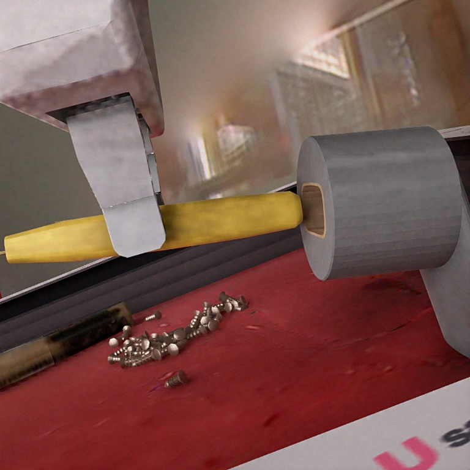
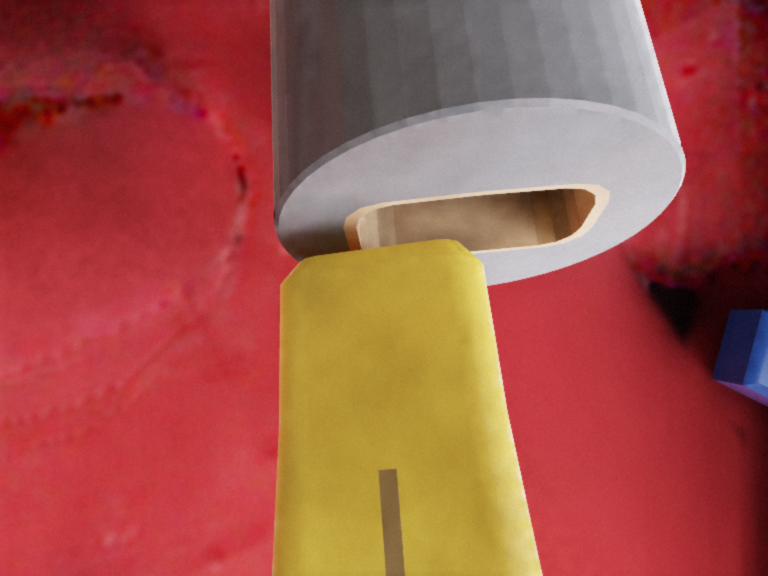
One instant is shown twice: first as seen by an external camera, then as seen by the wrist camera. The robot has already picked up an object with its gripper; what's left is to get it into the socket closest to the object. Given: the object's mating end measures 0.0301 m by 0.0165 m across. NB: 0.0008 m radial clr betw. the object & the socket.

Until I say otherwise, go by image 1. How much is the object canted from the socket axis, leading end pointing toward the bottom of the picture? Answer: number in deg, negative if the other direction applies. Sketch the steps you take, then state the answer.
Leading end at (296, 209)
50 mm back along its center line: (171, 228)
If it were straight, that would be at (170, 222)
The difference has a component of 5.8 px toward the bottom of the picture
At about 2.57 px/mm, that's 5.8 / 2.57 = 2.3 mm
Its tail end leans asin(2.3 / 50) = 3° that way, so its leading end points toward the top of the picture
Final answer: -3

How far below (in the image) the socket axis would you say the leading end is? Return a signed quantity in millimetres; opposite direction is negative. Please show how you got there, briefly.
Leading end at (296, 209), socket at (312, 209)
Gap along the axis ≈ 3.4 mm
Pushed straight in, it lands at (305, 208)
Its miss has a component of 1.0 px toward the top of the picture
Scale that way ≈ 2.59 px/mm
Offset = 1.0 / 2.59 = 0.4 mm
Final answer: -0.4

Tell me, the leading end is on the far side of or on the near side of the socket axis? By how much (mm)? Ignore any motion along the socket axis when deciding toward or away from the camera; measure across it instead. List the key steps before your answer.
Image 1: leading end at (296, 209), socket at (312, 209)
Image 2: leading end at (382, 259), socket at (472, 226)
Let g be the gap along the axis, d the offset away from image 1's camera, and s the offset downward in image 1
s ≈ -0.4 mm
In image 1 it looks 6.3 mm out along the axis: 0.97 g + 0.23 d = 6.3
In image 2 it looks -12.8 mm across the axis (right is positive): -1.0 d - 0.08 s = -12.8
Solving: g = 3.5 mm, d = 12.8 mm
Final answer: far side, 12.8 mm

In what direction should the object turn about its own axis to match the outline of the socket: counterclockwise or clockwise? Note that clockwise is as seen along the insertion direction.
clockwise

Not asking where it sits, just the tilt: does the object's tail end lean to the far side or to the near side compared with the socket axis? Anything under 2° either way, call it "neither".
neither
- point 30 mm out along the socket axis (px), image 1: (233, 217)
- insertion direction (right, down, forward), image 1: [0.99, -0.10, 0.09]
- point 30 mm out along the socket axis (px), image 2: (504, 450)
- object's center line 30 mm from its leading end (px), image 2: (399, 489)
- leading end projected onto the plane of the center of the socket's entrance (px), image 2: (380, 237)
